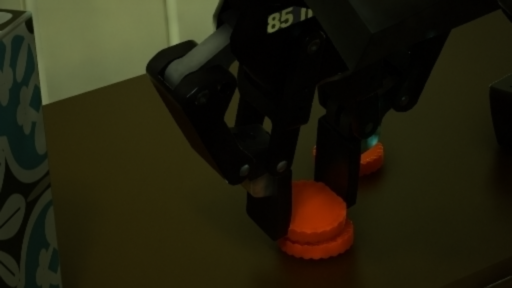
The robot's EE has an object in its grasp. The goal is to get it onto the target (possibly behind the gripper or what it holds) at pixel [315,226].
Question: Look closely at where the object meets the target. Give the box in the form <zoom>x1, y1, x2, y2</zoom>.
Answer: <zoom>230, 128, 390, 288</zoom>
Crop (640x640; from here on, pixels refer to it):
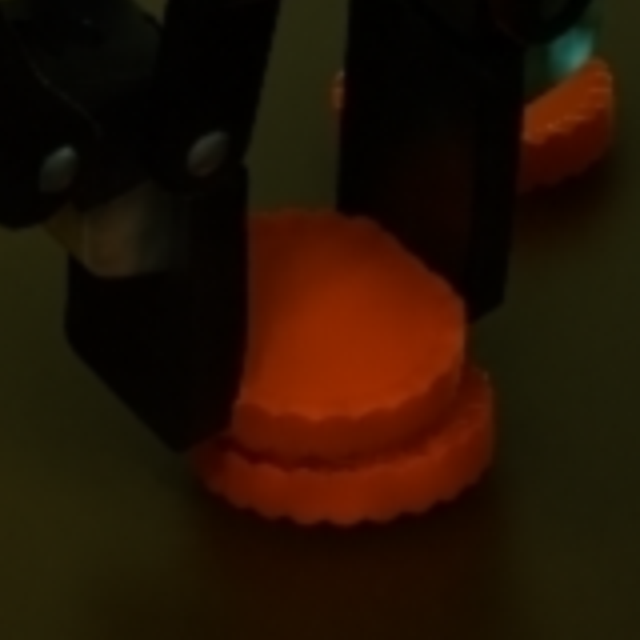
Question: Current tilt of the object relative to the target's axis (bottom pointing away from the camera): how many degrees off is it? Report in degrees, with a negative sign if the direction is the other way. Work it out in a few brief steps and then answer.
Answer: If it were straight, the object would be seen about 61° from end-on
It's seen about 47° from end-on
Its rear end leans 61 - 47 = 14° towards the camera, so its bottom points away from the camera
Answer: +14
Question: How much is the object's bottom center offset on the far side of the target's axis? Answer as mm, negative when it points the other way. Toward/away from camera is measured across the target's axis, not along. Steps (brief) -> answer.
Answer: Bottom at (308, 356), target at (340, 395)
Gap along the axis ≈ 5.2 mm
Pushed straight on, it lands at (309, 399)
Its miss has a component of 3.5 px towards the camera
Scale that way ≈ 4.62 px/mm
Offset = 3.5 / 4.62 = 0.8 mm
Answer: -0.8
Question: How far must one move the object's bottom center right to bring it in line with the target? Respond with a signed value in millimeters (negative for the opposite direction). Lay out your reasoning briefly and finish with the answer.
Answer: Bottom at (308, 356), target at (340, 395)
Gap along the axis ≈ 5.2 mm
Pushed straight on, it lands at (309, 399)
Its miss has a component of 30.4 px left
Scale that way ≈ 9.55 px/mm
Offset = 30.4 / 9.55 = 3.2 mm
Answer: +3.2
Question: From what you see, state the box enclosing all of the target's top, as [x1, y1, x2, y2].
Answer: [188, 322, 491, 471]
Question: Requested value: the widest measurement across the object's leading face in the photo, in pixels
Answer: 305 px
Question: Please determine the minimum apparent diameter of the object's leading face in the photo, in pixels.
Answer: 207 px
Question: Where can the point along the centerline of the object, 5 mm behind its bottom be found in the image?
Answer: (311, 320)
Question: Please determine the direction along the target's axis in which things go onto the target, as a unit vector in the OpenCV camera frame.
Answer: [0.04, 0.90, 0.44]
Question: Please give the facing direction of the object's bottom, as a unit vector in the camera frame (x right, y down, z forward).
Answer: [-0.05, 0.76, 0.65]
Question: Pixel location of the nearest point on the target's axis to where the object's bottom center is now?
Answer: (338, 351)
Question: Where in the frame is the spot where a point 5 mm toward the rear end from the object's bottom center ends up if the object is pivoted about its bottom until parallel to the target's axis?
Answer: (306, 313)
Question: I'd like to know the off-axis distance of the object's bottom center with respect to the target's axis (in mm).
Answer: 3.3 mm
